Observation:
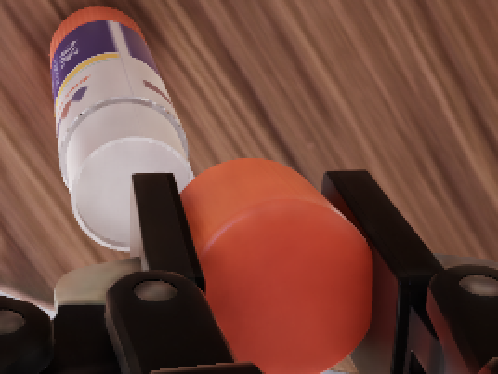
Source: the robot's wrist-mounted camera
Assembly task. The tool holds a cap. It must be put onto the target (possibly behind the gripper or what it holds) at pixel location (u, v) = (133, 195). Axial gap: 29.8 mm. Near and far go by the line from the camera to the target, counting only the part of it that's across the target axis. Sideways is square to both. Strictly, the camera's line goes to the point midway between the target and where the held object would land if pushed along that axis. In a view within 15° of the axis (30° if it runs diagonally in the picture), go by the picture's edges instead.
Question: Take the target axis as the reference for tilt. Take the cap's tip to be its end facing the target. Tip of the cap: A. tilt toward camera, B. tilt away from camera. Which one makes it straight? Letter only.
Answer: A
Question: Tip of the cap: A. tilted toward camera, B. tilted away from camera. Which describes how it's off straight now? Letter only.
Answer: B
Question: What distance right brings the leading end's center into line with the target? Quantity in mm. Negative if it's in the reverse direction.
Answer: -16
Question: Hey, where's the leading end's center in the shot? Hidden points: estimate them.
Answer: (246, 239)
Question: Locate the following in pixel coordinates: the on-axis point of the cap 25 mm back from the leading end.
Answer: (284, 293)
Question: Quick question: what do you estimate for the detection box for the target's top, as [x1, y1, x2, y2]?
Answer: [70, 136, 196, 252]
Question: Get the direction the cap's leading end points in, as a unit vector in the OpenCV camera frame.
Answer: [-0.01, -0.19, 0.98]
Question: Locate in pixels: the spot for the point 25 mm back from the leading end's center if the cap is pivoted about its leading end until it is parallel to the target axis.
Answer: (283, 319)
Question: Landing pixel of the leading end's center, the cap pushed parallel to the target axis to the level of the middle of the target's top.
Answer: (214, 168)
